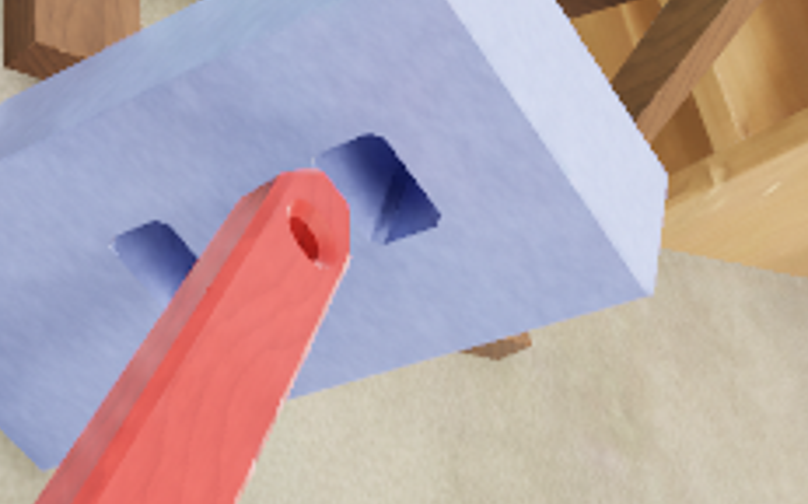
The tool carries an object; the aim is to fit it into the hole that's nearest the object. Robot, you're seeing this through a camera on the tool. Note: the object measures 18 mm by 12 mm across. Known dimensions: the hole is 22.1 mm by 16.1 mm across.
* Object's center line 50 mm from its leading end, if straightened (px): (202, 435)
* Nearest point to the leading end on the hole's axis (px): (357, 237)
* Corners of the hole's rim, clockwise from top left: (304, 159), (378, 129), (447, 222), (374, 248)
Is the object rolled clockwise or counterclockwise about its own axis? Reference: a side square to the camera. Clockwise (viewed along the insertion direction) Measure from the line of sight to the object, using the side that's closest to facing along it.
Clockwise
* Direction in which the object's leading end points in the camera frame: [0.20, -0.37, 0.91]
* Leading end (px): (310, 201)
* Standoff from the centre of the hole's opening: 12 mm
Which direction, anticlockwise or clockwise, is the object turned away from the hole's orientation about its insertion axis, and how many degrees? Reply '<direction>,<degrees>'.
anticlockwise,5
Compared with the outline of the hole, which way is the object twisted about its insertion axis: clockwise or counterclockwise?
It's twisted counterclockwise.
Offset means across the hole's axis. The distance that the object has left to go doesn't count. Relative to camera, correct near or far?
Far
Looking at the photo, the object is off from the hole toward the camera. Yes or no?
Yes
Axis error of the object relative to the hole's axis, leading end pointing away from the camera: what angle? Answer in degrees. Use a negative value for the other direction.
+13
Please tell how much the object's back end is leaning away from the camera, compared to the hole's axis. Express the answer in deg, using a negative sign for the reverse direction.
-13
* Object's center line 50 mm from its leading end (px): (214, 372)
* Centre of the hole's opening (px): (376, 190)
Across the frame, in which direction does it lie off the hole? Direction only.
left
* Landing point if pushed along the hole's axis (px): (331, 156)
